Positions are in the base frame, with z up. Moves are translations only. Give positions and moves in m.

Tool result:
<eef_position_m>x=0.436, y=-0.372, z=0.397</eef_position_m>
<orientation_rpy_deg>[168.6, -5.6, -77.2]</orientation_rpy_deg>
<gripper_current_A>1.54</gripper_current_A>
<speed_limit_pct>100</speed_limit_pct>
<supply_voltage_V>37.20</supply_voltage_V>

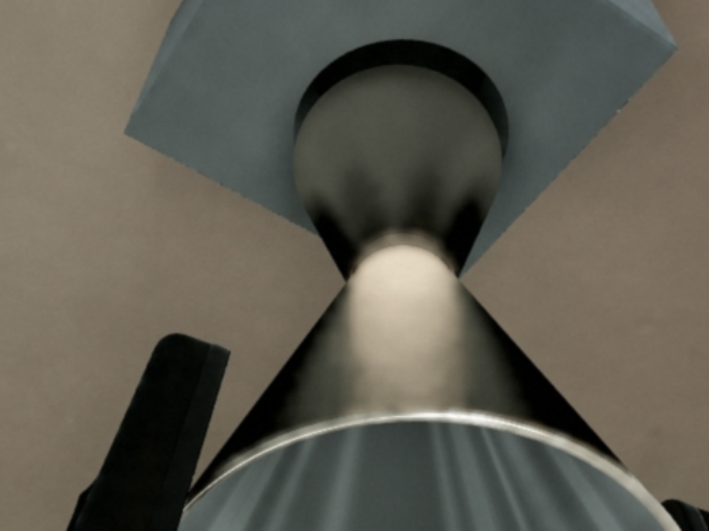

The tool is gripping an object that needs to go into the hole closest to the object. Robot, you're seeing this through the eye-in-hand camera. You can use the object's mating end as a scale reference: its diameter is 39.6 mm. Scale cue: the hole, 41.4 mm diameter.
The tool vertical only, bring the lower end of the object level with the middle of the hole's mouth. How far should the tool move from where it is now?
x=0.000, y=0.000, z=-0.005
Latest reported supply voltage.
37.20 V
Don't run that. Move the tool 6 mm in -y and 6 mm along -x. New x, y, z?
x=0.430, y=-0.378, z=0.397
